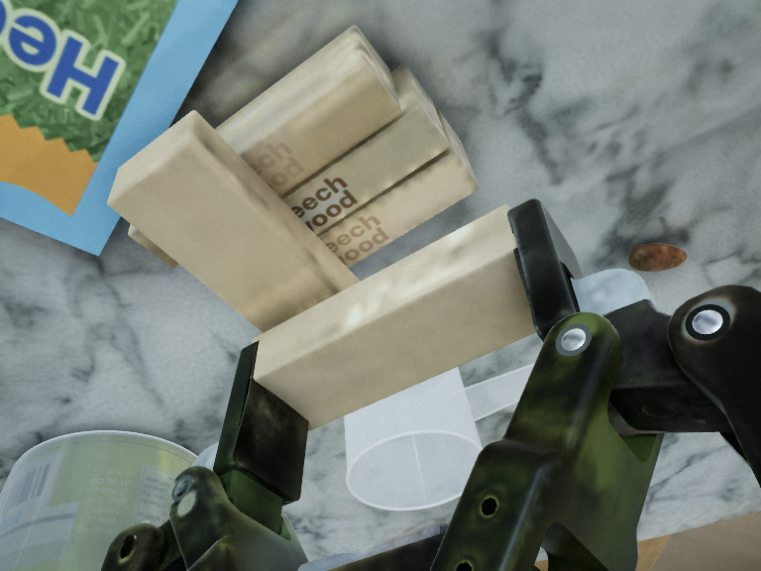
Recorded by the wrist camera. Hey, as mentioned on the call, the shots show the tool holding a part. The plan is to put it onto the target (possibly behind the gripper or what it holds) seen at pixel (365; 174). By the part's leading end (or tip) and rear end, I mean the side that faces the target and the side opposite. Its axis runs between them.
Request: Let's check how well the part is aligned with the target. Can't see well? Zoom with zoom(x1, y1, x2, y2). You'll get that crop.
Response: zoom(110, 0, 560, 450)
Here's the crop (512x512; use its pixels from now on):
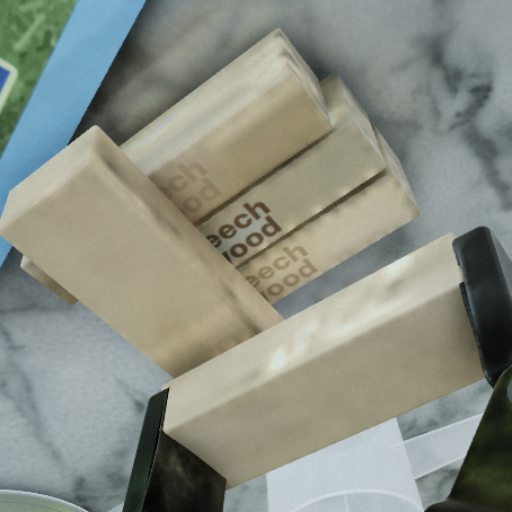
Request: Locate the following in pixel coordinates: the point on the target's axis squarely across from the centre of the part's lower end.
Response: (302, 263)
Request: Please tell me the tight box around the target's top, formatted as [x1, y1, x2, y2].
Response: [195, 119, 389, 268]
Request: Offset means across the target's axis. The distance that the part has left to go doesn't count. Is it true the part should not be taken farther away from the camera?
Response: Yes
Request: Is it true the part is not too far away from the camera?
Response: No
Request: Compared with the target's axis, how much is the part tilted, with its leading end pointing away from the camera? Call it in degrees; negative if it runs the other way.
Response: 0
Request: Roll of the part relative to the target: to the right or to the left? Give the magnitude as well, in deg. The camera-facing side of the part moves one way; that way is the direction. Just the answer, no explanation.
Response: Left, 1°
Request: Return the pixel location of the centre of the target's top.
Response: (291, 198)
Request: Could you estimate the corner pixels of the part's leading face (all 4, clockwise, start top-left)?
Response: (160, 384), (451, 229), (509, 310), (230, 440)
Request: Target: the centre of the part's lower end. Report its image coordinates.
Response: (325, 349)
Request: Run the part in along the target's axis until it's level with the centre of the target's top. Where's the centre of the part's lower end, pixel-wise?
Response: (313, 282)
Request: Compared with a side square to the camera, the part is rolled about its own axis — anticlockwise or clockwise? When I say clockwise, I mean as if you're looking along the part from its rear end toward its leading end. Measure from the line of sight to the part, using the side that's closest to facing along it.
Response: Anticlockwise
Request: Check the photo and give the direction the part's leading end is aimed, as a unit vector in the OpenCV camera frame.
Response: [0.01, -0.69, 0.73]
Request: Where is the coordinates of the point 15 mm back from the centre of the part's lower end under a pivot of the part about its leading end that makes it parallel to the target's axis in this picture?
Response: (335, 400)
